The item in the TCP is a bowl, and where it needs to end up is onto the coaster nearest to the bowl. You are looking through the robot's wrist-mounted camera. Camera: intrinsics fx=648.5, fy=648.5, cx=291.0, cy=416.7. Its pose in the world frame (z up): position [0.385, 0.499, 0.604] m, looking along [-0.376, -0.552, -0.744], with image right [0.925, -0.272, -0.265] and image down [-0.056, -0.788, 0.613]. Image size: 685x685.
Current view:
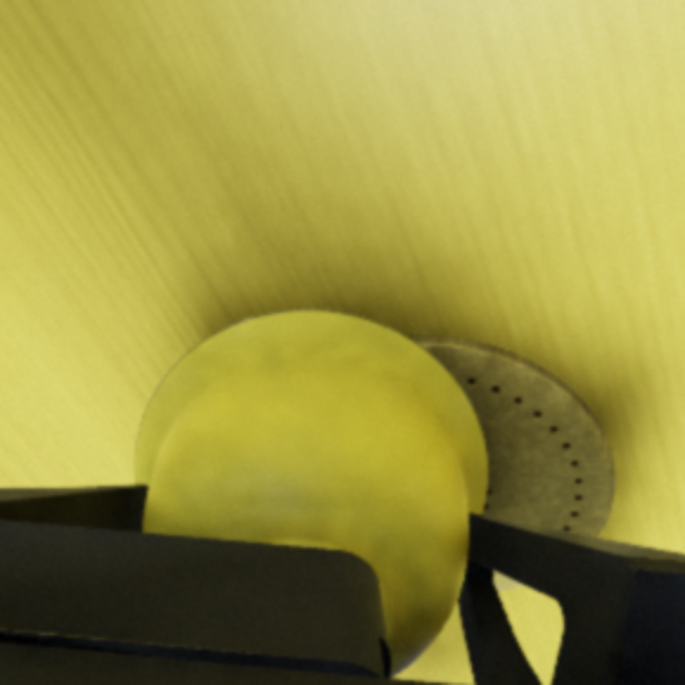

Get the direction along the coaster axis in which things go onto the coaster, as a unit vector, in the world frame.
[0.00, 0.00, -1.00]
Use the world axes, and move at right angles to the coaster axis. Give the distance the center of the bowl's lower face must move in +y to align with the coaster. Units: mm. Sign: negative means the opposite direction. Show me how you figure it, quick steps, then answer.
Move right ≈ 31.6 mm, along [0.93, -0.37, 0.00]
Move away from the camera ≈ 9.2 mm, along [-0.37, -0.93, 0.00]
y: 31.6 × -0.37 + 9.2 × -0.93 = -20.2 mm
Answer: -20.2
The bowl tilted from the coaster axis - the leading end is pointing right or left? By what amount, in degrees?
left, 10 deg
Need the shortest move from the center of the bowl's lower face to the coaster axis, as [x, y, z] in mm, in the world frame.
[25.9, -20.4, 0.0]
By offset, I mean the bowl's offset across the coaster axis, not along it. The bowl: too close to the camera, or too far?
Too close
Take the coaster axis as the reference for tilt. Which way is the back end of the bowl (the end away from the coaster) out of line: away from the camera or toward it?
Toward it
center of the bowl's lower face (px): x=308, y=481
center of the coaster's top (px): x=428, y=488
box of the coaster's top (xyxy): [267, 345, 615, 595]
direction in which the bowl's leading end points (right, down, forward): [0.05, -0.37, 0.93]
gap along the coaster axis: 18.0 mm
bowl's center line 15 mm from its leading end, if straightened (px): x=293, y=524
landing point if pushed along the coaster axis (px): x=324, y=437
